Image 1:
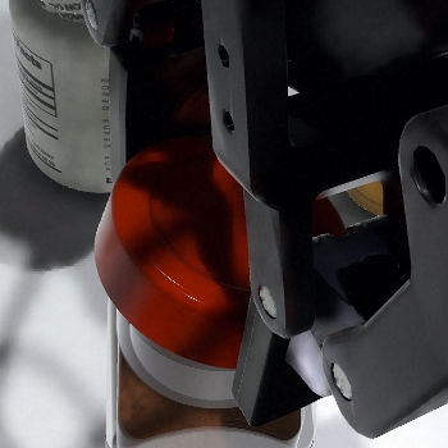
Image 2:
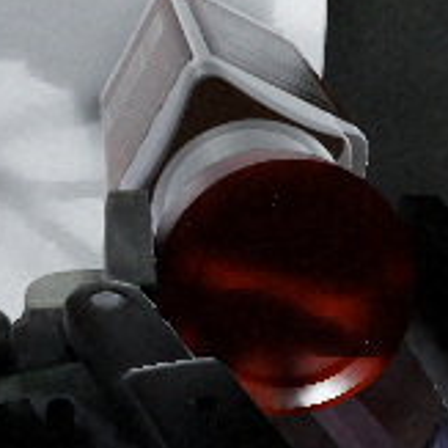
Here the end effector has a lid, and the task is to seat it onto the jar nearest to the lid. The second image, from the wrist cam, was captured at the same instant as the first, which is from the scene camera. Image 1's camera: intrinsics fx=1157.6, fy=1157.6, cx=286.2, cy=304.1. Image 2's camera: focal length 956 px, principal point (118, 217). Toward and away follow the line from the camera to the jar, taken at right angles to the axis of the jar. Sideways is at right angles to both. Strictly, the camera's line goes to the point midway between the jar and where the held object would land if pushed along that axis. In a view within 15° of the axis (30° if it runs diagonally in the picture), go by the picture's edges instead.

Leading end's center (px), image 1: (213, 270)
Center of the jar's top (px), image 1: (219, 282)
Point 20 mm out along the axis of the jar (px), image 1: (227, 218)
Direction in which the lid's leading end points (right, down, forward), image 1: [-0.35, 0.61, 0.71]
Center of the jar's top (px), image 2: (261, 246)
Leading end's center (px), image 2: (271, 272)
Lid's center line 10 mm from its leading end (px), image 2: (283, 286)
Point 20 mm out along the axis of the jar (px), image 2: (282, 302)
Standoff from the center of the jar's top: 6.1 mm
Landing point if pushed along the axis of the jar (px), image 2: (265, 256)
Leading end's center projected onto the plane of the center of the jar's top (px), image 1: (211, 289)

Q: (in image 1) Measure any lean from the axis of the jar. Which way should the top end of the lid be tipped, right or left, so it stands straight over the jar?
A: It should be tipped left.

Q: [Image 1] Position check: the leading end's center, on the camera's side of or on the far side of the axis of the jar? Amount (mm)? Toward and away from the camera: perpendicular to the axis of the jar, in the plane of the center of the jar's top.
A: 1.8 mm to the camera's side

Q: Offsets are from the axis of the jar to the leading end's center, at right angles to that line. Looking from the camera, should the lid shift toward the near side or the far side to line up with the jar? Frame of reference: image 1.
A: Far side

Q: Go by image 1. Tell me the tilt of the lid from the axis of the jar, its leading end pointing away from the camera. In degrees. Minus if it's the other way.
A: -9

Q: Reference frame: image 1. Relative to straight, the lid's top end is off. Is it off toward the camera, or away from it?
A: away
